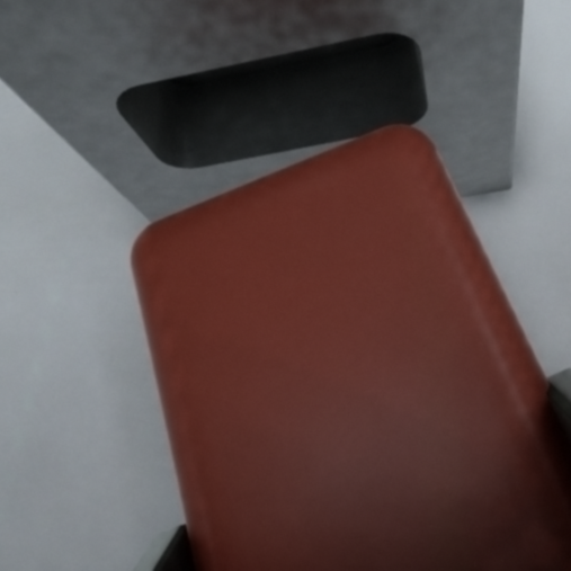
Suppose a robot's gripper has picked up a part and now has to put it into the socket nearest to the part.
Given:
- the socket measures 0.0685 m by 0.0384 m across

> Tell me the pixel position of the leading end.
[282, 193]

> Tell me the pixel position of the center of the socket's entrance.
[277, 109]

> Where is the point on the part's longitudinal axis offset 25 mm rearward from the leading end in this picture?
[320, 302]

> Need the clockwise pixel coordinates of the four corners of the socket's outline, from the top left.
[101, 93], [417, 25], [430, 123], [170, 173]

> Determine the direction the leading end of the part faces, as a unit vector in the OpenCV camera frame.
[-0.31, -0.83, 0.46]

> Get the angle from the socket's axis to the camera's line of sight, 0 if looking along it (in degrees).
56

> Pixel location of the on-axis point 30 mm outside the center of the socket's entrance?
[286, 227]

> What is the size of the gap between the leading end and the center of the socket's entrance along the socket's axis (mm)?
22

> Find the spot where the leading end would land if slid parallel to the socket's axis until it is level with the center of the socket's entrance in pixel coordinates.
[276, 109]

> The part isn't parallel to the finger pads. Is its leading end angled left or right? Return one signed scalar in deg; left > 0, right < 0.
-1

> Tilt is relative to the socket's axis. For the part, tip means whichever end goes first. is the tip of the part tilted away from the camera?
no

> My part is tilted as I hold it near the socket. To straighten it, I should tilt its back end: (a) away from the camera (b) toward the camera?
b

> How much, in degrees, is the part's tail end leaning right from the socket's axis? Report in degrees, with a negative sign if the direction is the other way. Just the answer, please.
13

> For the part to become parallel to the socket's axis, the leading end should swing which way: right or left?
right

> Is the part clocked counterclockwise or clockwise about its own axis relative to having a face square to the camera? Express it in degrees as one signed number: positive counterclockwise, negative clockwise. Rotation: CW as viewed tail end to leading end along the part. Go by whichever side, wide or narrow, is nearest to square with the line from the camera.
8

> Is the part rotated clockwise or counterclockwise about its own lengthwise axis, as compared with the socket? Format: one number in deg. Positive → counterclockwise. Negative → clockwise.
1
